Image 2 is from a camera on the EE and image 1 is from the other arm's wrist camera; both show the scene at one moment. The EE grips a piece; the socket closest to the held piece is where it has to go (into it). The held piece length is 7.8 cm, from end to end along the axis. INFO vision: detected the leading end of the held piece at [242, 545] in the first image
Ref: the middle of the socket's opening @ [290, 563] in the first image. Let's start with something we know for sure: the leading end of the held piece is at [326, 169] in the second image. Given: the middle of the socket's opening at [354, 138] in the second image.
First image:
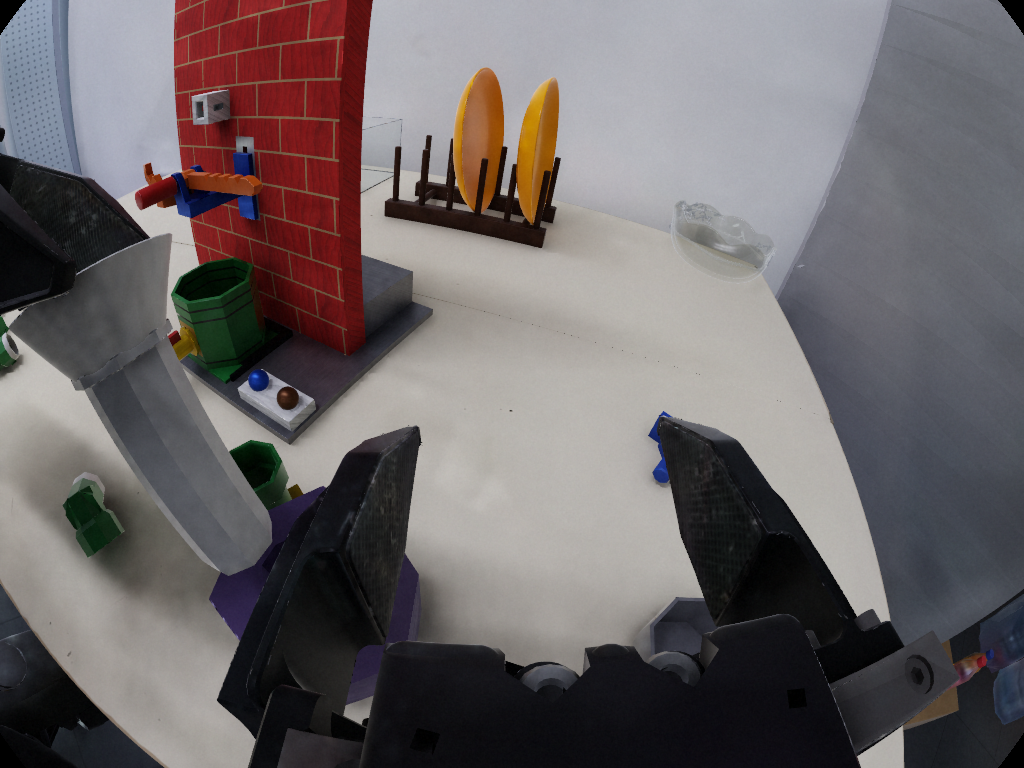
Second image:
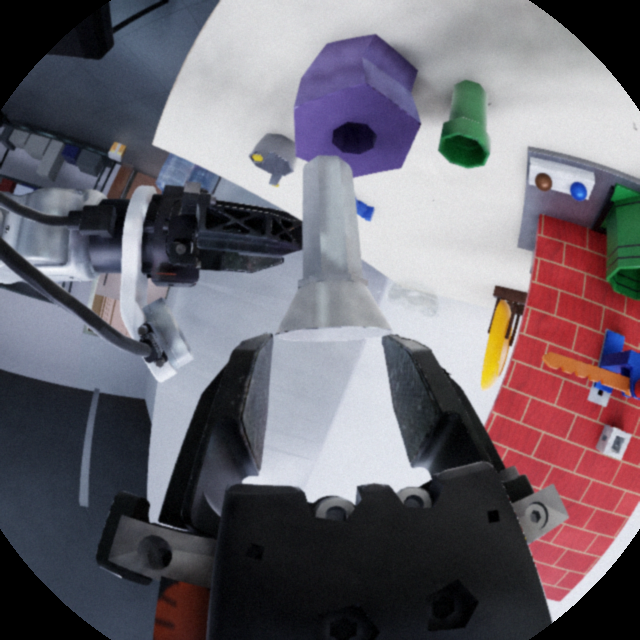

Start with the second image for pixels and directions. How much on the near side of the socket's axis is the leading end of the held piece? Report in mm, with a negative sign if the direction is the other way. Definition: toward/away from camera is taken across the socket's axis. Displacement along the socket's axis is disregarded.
2.5

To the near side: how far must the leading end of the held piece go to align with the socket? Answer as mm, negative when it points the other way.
-2.5

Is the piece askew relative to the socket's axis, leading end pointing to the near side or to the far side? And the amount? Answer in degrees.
1 degree to the near side

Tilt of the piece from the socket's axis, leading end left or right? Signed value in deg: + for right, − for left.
-5

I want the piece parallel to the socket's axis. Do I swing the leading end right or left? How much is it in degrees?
5 degrees right

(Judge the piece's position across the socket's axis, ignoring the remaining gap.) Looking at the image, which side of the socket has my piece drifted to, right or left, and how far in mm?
Left, 13.5 mm

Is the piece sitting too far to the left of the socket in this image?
Yes
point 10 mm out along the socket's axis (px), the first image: [274, 546]
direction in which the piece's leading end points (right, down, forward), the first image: [0.20, 0.85, 0.49]
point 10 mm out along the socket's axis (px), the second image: [354, 150]
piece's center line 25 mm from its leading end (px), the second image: [328, 211]
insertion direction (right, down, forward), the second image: [0.06, -0.98, 0.18]
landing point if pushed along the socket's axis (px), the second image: [328, 134]
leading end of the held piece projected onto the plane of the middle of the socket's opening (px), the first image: [292, 596]
